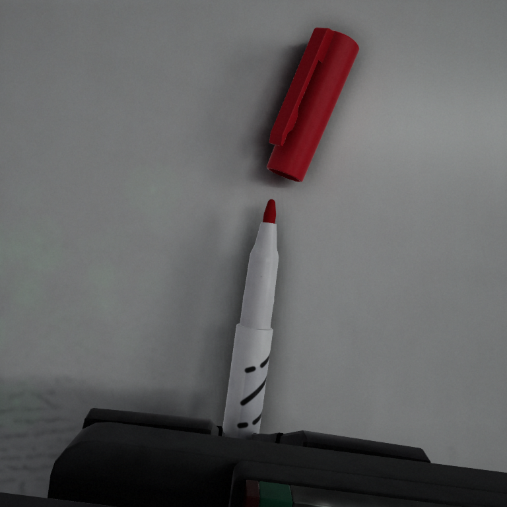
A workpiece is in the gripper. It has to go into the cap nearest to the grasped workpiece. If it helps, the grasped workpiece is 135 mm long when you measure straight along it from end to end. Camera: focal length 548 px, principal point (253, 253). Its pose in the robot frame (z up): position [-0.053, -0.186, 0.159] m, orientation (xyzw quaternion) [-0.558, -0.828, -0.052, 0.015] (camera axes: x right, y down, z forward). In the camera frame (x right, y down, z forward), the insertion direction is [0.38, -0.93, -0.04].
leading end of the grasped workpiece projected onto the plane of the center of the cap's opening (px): (282, 173)
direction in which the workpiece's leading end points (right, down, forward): [0.13, -0.99, 0.00]

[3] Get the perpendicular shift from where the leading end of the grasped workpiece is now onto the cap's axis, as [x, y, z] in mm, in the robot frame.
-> [0.0, 0.9, -3.0]
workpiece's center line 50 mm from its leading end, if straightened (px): (203, 366)
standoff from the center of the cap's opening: 8 mm
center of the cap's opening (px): (284, 175)

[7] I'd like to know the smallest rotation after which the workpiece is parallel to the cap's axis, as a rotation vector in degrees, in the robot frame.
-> [0, 3, -14]

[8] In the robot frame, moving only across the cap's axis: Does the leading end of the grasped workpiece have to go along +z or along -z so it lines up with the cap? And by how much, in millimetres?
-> -z, 3 mm

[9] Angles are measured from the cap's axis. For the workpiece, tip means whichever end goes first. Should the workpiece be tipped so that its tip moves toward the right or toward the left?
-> Its tip should move toward the right.

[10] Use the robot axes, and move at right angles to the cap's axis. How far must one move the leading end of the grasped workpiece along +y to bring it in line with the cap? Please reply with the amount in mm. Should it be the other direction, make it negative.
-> 1
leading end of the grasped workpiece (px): (272, 199)
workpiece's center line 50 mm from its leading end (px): (247, 380)

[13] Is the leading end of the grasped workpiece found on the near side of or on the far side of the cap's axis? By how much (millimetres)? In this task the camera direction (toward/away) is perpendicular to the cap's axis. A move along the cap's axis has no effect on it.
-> Hard to tell from this view: somewhere between 10 mm to the near side and 1 mm to the far side. I'd look again from closer, or from another side.
